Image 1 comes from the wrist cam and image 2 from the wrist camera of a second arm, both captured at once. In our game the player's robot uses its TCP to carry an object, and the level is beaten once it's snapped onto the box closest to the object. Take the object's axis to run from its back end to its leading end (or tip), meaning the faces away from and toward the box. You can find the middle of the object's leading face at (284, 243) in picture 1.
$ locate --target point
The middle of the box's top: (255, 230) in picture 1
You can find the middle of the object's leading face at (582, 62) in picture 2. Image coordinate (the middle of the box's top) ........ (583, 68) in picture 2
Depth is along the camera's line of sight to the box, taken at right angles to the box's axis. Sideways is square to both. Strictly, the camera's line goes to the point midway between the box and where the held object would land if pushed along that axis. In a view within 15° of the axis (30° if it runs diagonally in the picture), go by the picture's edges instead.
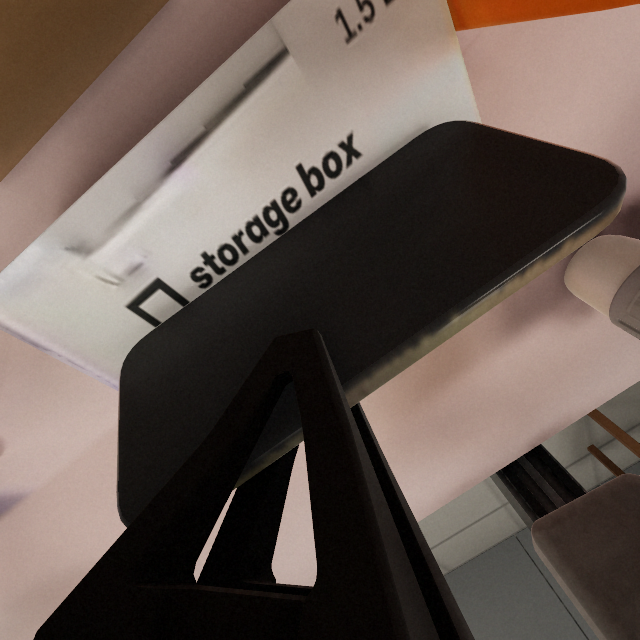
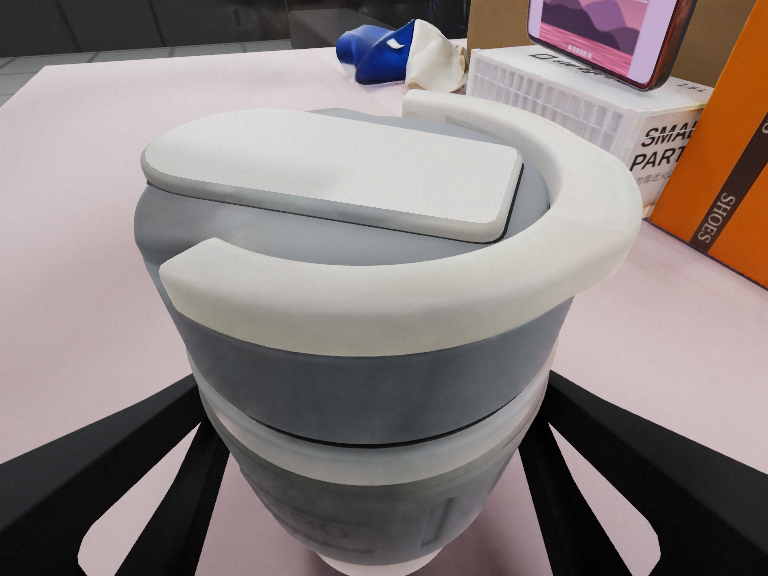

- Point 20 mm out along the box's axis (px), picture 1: (261, 247)
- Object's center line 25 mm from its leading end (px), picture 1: (306, 274)
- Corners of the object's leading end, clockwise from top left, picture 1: (136, 339), (425, 127), (429, 149), (154, 350)
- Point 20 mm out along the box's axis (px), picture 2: (591, 41)
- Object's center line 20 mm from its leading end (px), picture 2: (587, 35)
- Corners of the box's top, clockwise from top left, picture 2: (471, 50), (550, 43), (744, 95), (639, 112)
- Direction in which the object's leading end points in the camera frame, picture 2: [0.16, 0.66, 0.73]
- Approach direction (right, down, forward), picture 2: [0.00, 0.75, 0.67]
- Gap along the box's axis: 7 mm
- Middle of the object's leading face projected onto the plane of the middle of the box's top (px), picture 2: (579, 71)
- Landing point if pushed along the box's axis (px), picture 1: (281, 238)
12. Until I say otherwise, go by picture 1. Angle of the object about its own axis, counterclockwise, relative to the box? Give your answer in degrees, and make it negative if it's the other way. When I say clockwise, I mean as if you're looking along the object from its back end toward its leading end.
-4.8
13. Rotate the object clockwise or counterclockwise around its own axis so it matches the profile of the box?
Counterclockwise
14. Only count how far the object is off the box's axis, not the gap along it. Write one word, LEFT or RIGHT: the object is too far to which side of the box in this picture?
RIGHT
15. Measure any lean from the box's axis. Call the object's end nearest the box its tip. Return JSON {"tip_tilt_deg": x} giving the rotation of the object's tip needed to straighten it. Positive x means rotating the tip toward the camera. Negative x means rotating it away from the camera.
{"tip_tilt_deg": -9.3}
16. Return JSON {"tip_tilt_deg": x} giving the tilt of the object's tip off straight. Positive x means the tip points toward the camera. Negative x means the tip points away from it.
{"tip_tilt_deg": 9.3}
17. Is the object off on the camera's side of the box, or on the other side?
the other side
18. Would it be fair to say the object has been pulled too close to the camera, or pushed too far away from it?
pushed
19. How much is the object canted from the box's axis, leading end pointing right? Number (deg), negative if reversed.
-5.4
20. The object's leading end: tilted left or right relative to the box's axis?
Left
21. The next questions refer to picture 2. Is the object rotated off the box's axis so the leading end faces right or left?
Right
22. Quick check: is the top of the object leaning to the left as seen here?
Yes.
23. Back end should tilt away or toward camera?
away
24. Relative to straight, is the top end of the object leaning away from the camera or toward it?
It leans 9.3 degrees toward the camera.
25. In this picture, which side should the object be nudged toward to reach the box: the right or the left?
It should be nudged toward the right.
